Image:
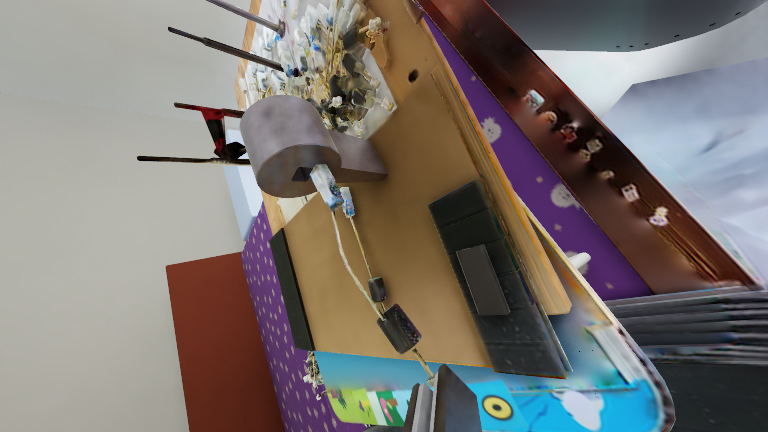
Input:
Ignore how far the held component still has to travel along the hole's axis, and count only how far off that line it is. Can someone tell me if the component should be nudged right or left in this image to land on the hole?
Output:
It should be nudged left.

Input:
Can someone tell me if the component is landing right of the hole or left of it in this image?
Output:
It's landing right of it.

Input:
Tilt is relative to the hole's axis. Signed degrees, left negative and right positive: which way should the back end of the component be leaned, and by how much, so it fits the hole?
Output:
-6°

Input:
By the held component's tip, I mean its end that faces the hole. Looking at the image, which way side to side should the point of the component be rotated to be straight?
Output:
Right

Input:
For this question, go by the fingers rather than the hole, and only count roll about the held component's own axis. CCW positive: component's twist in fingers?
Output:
+18°

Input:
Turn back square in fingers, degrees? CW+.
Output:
+18°

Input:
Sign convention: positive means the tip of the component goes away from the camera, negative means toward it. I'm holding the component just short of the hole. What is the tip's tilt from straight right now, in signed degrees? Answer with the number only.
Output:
-2

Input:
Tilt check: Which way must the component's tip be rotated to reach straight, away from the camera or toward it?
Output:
The tip must be rotated 2° away from the camera.

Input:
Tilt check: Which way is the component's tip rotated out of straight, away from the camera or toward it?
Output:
The tip is rotated 2° toward the camera.
